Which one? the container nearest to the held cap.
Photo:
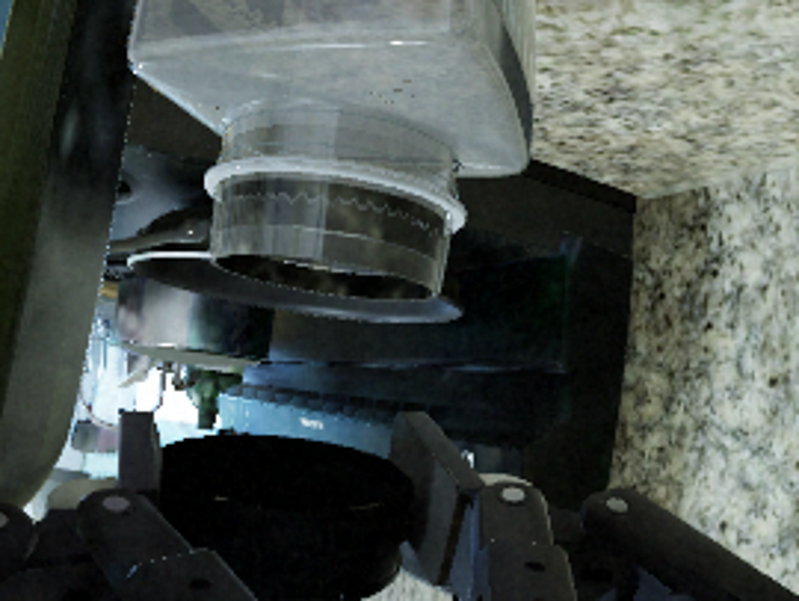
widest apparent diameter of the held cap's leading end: 267 px
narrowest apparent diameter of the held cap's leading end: 75 px
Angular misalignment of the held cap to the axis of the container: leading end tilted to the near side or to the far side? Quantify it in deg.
near side, 10.7°
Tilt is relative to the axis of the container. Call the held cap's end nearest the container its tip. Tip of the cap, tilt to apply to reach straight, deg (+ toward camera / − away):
-10.7°
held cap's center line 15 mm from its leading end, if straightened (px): (269, 538)
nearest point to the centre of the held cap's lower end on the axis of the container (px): (294, 468)
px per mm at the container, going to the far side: 0.7
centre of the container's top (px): (323, 280)
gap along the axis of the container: 39.0 mm
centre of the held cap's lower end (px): (281, 467)
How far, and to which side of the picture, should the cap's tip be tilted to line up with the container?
3.2° to the right
